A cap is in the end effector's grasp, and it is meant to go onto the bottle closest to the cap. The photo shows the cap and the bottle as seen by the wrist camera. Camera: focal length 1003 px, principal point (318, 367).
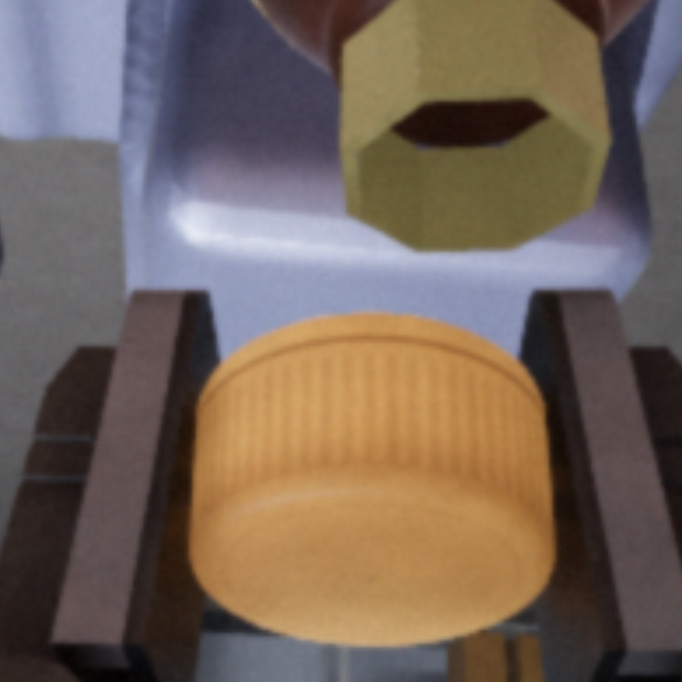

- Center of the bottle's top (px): (470, 179)
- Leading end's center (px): (369, 418)
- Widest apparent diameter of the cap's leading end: 345 px
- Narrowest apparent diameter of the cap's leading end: 200 px
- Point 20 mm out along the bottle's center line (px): (479, 363)
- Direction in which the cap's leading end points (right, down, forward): [0.03, -0.79, 0.62]
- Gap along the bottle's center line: 21.9 mm
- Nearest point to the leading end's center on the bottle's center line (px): (480, 383)
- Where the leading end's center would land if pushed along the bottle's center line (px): (370, 224)
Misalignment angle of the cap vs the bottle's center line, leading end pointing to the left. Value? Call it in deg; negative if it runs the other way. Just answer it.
1
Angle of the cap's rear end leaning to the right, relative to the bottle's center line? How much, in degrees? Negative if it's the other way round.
1
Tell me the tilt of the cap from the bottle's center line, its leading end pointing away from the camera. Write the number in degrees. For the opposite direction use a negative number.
11
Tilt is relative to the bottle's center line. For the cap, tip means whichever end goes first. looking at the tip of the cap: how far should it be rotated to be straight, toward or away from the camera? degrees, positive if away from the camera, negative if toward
-11°
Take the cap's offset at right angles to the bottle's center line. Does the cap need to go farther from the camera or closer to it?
Closer to the camera, by 6.8 mm.
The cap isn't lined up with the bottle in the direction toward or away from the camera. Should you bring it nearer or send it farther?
Nearer
